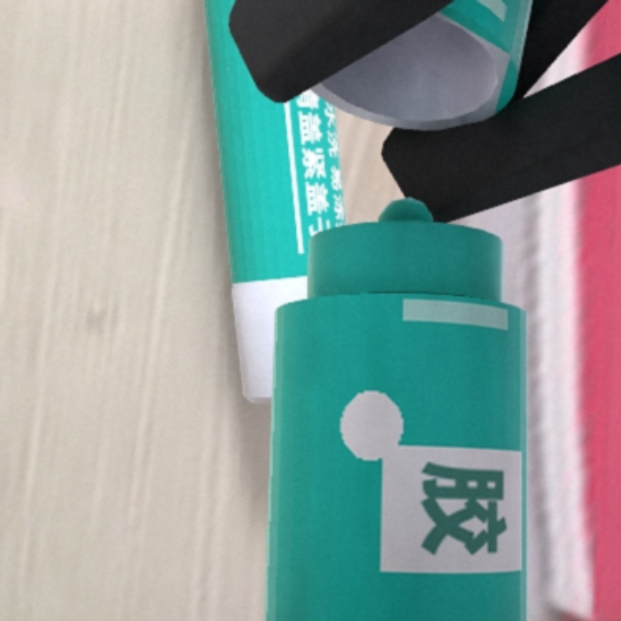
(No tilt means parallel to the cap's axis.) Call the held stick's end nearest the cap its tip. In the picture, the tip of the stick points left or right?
left

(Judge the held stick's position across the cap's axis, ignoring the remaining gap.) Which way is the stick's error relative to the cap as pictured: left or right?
Right

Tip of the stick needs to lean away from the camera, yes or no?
Yes

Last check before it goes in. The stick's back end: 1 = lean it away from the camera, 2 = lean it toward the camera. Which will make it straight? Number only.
2
